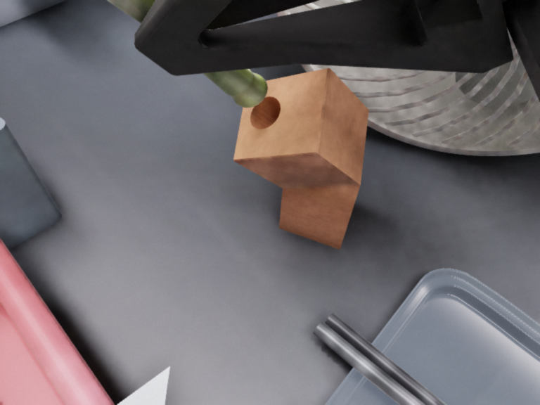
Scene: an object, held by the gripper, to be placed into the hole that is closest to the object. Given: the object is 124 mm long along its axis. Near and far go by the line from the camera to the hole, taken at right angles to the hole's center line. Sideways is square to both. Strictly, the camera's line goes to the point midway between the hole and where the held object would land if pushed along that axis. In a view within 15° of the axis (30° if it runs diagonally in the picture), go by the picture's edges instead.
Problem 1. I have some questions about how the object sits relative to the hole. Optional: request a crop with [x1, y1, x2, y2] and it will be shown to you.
[210, 60, 330, 180]
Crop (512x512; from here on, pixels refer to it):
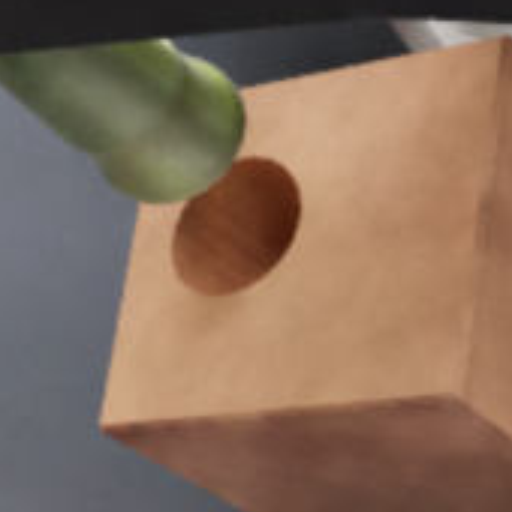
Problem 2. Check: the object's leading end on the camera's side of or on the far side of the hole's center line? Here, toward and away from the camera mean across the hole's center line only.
Camera's side
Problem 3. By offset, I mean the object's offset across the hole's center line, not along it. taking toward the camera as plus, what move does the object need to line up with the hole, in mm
-3.2 mm
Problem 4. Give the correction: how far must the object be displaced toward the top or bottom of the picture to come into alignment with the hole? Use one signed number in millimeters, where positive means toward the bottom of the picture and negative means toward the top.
+2.8 mm
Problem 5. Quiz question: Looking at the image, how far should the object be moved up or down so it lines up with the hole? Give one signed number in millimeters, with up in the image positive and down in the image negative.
-2.8 mm
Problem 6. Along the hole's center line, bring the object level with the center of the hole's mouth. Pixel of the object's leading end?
[281, 215]
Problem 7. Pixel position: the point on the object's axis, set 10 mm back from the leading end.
[105, 77]
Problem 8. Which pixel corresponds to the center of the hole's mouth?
[235, 228]
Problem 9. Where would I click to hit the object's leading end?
[190, 145]
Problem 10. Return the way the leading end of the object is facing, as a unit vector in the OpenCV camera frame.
[0.54, 0.28, 0.80]
